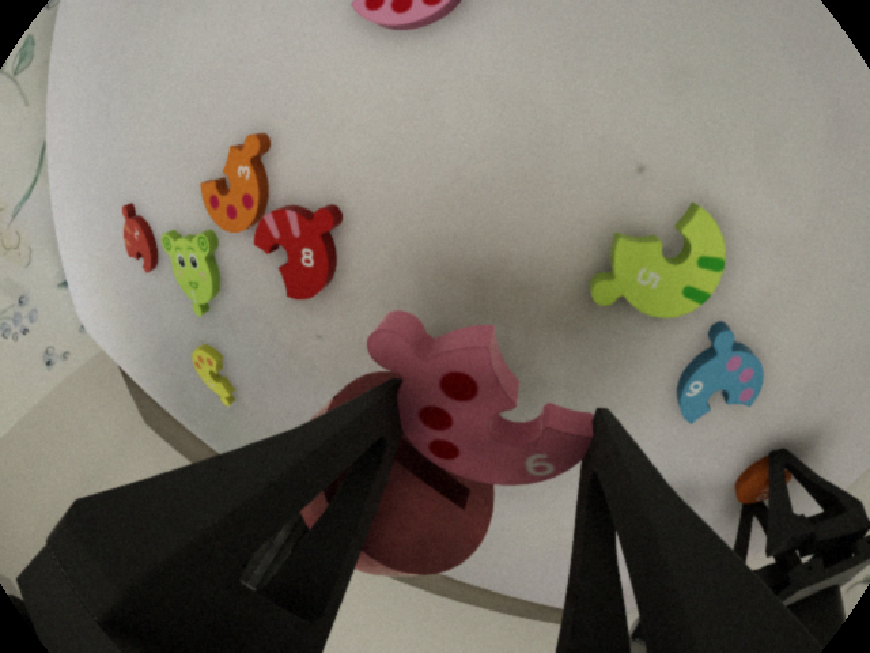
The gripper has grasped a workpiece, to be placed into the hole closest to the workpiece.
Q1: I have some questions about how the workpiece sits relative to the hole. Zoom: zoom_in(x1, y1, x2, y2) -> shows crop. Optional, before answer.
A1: zoom_in(230, 230, 610, 610)
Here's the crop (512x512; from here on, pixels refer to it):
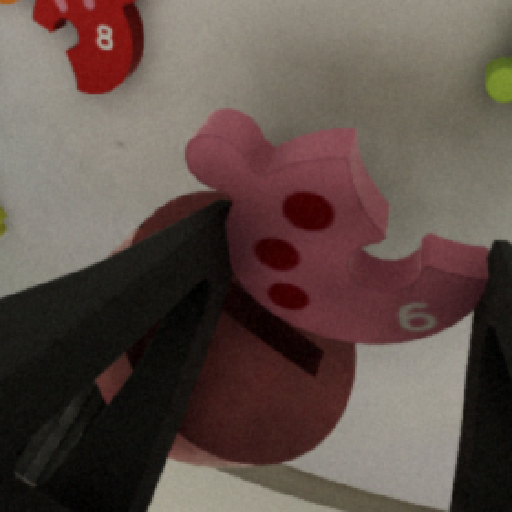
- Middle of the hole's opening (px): x=257, y=318
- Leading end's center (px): x=273, y=296
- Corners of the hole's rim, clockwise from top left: x=195, y=250, x=323, y=350, x=315, y=378, x=179, y=277
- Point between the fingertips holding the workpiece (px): x=360, y=246
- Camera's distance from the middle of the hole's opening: 11.7 cm
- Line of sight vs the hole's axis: 41.8 deg
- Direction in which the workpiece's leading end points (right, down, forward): [-0.63, 0.53, 0.56]
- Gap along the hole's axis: 14 mm
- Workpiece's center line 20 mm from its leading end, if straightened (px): x=340, y=262
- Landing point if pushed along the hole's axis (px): x=235, y=314
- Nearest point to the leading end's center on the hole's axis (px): x=296, y=301
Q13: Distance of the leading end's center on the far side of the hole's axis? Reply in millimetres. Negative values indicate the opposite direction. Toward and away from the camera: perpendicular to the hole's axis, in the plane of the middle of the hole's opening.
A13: -6
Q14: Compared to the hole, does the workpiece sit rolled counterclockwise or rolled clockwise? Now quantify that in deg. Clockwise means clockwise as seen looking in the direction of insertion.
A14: Counterclockwise, 2.1 deg
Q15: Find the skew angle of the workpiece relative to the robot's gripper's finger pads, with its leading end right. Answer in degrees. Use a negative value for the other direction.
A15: -42.9
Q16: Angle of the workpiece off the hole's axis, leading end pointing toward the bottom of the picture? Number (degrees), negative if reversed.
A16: -0.6
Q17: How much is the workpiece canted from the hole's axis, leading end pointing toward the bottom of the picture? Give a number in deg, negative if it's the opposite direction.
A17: -0.6
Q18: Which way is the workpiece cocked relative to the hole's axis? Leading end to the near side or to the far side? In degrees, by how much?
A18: Far side, 0.3 deg
